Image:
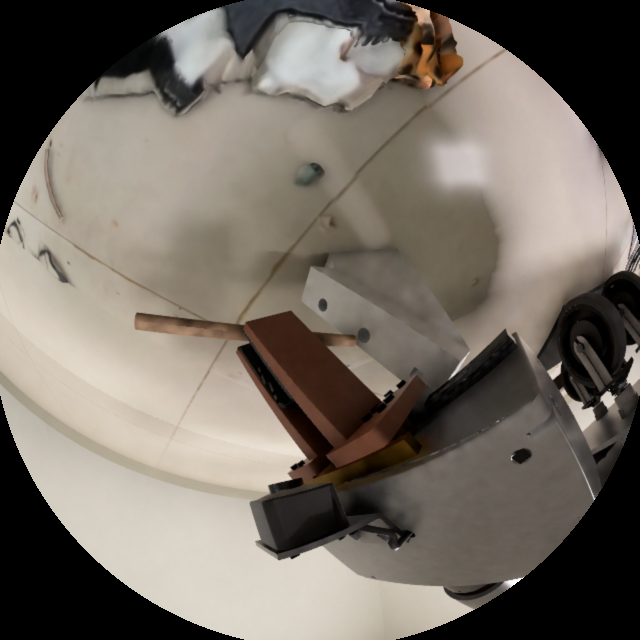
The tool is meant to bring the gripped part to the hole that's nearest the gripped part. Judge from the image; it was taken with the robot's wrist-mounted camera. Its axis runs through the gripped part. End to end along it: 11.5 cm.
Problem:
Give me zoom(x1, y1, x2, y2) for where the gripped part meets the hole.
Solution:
zoom(300, 300, 400, 400)
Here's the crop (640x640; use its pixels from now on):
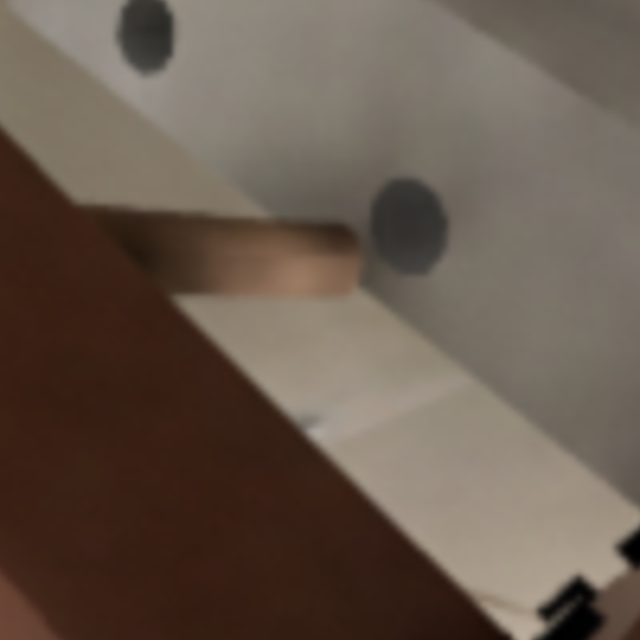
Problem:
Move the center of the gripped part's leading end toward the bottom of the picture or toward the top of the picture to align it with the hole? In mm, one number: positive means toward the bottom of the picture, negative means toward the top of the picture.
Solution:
-1.6
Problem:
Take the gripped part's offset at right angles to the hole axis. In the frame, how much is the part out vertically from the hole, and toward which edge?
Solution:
1.6 mm, toward the bottom edge
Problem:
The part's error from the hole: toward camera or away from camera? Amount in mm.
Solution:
Away from camera, 6.7 mm.
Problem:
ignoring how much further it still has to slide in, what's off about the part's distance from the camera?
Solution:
it's too far
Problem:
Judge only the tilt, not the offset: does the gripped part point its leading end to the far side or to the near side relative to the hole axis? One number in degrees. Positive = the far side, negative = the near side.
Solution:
-8
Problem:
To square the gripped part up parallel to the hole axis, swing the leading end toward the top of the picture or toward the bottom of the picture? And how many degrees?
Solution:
Up, 12 degrees
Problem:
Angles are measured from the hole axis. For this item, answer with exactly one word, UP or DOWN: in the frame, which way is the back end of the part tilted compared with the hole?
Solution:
UP
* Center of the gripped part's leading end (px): [339, 260]
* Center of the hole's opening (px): [408, 226]
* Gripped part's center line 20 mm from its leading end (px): [159, 248]
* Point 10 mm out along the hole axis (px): [339, 241]
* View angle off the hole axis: 38 degrees
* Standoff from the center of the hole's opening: 2.8 mm
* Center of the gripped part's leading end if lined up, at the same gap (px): [390, 230]
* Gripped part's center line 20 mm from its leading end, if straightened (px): [187, 294]
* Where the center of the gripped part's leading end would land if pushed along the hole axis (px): [358, 255]
